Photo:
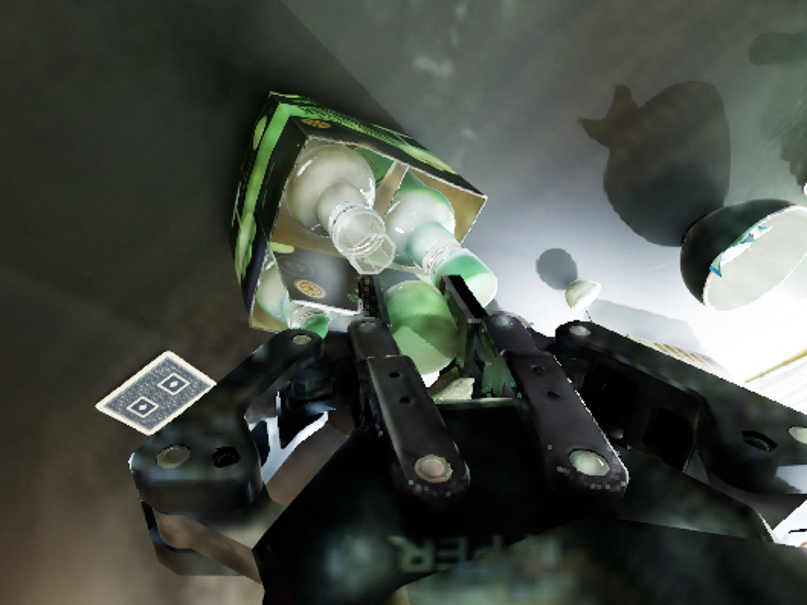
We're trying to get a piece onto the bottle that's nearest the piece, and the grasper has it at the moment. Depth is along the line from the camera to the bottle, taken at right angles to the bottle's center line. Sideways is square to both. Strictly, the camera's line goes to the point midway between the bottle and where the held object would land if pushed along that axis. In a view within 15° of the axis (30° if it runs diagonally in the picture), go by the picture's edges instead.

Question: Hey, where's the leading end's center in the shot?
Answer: [410, 310]

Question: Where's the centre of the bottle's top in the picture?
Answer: [373, 254]

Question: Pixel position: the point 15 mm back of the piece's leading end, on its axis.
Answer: [417, 333]

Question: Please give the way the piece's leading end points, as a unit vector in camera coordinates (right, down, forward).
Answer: [-0.01, -0.52, 0.86]

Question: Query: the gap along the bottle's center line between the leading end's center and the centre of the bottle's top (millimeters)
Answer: 37.8

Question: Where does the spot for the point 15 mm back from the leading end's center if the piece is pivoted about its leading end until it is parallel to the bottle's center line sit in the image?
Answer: [428, 336]

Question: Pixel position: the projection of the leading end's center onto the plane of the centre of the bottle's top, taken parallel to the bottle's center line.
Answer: [375, 259]

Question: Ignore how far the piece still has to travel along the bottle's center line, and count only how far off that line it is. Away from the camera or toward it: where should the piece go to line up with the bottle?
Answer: Toward it

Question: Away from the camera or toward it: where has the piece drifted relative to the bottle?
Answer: Away from it

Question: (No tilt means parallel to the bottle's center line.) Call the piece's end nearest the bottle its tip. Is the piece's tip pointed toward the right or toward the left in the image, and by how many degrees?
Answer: Toward the right, 9°

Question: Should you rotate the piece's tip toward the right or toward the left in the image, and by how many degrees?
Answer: Toward the left, 9°

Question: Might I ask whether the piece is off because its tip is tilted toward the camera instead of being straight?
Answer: No

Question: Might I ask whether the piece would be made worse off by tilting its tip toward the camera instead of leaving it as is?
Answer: No
